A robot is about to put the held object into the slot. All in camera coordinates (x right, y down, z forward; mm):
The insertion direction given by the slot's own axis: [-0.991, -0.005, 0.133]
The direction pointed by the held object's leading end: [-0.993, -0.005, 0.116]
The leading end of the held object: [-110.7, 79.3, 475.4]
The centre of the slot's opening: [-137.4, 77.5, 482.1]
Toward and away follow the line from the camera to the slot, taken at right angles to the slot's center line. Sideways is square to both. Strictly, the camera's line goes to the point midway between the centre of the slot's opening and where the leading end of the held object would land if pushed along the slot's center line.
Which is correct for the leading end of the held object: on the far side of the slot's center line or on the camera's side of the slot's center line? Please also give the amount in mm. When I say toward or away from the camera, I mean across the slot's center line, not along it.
Camera's side, 2.7 mm
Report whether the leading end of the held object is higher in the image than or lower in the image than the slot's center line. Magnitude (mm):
Lower, 2.1 mm
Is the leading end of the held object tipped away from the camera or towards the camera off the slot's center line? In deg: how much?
Towards, 1°
